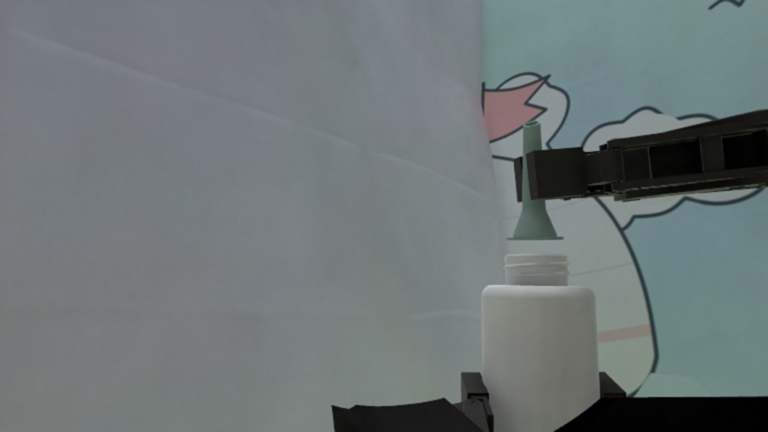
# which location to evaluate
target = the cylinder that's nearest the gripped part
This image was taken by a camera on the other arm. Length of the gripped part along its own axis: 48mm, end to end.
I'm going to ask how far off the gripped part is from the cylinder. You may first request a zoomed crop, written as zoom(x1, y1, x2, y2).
zoom(430, 80, 640, 290)
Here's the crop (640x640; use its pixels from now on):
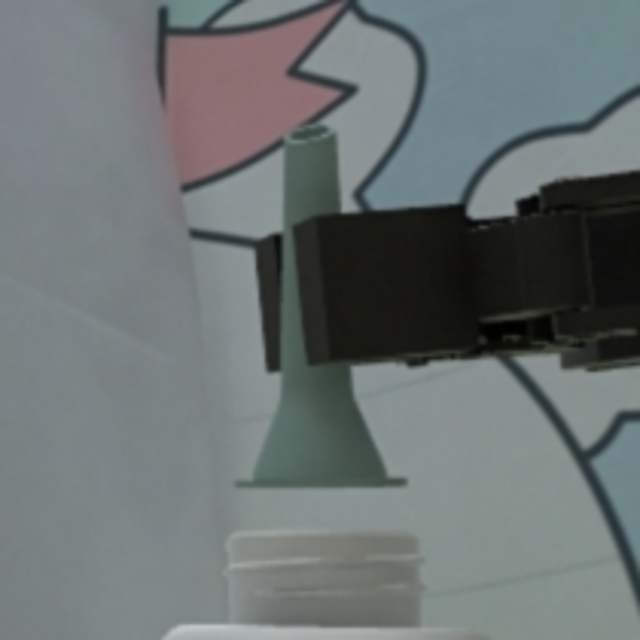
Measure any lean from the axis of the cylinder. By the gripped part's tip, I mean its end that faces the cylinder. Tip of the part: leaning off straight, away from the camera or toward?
Away
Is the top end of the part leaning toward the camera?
Yes
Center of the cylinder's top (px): [321, 532]
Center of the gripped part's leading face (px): [319, 486]
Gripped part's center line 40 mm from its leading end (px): [311, 181]
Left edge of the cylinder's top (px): [227, 534]
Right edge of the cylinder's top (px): [419, 531]
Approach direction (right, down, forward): [0.00, 0.99, -0.13]
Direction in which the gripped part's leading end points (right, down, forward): [0.01, 1.00, -0.04]
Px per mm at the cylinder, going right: 8.1
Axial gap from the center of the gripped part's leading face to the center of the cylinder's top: 5.9 mm
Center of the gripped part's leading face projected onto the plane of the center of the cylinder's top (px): [320, 532]
